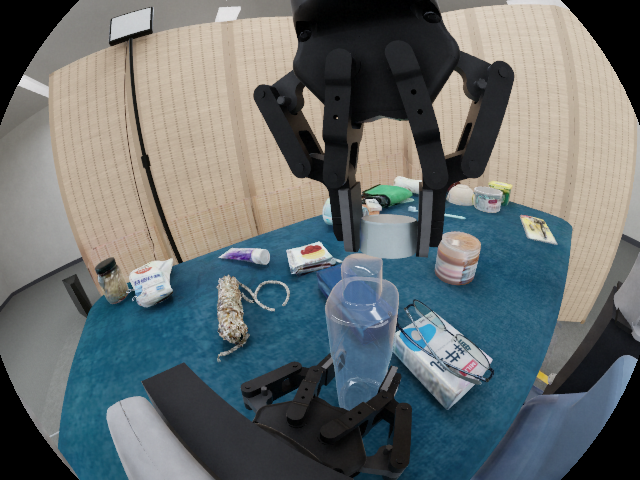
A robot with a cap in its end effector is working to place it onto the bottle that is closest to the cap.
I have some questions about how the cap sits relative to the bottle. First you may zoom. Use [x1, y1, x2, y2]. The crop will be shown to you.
[320, 170, 480, 330]
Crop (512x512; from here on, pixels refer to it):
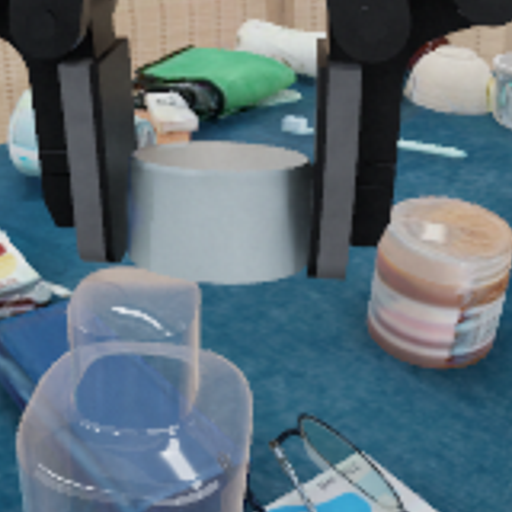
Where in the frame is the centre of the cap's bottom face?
x=217, y=253
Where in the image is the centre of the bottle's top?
x=134, y=299
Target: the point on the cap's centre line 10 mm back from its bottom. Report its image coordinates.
x=219, y=199
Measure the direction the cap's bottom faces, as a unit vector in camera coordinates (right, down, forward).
[0.03, 0.97, 0.25]
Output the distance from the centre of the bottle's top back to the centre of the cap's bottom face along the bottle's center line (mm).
11
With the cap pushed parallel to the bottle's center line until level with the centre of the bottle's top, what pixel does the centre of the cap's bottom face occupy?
x=216, y=304
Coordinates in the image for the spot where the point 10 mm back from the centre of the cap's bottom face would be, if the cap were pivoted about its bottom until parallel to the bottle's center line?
x=217, y=203
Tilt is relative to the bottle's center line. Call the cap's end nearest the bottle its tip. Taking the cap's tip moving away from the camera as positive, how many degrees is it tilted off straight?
-12°
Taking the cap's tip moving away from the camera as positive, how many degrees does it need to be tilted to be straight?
12°
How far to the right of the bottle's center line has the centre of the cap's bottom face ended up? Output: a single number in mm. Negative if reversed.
16
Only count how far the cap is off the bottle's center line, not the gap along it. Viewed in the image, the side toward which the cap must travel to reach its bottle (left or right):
Left
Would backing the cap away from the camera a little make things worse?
No
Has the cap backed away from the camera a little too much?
No
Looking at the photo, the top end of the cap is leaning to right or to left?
right
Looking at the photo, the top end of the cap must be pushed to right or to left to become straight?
left
